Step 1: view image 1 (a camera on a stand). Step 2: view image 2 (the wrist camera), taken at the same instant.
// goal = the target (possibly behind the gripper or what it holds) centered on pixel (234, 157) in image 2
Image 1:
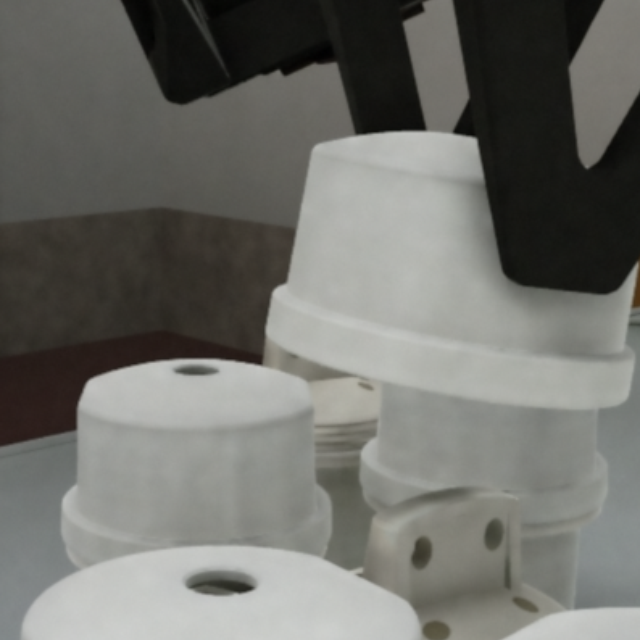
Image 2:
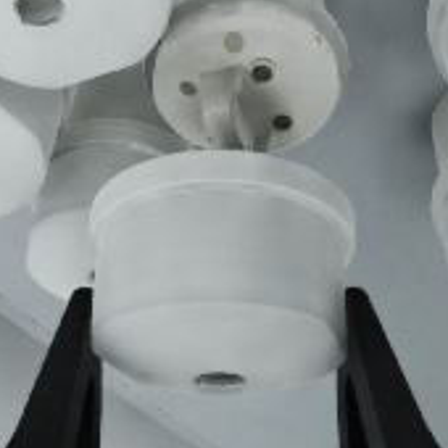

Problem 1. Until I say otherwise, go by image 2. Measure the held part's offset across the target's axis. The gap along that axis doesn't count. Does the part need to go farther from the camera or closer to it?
Farther from the camera, by 2.2 mm.
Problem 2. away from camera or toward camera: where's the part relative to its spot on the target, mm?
toward camera, 2.2 mm
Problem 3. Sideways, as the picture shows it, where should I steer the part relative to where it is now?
Further right
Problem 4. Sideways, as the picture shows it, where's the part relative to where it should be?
Too far left
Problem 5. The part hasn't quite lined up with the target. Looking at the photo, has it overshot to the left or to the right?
It has overshot to the left.
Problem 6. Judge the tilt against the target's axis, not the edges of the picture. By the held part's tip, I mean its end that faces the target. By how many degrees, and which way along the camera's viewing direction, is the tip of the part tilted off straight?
9° toward the camera
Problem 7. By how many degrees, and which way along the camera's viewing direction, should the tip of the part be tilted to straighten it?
9° away from the camera
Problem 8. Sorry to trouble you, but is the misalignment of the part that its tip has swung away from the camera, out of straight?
No
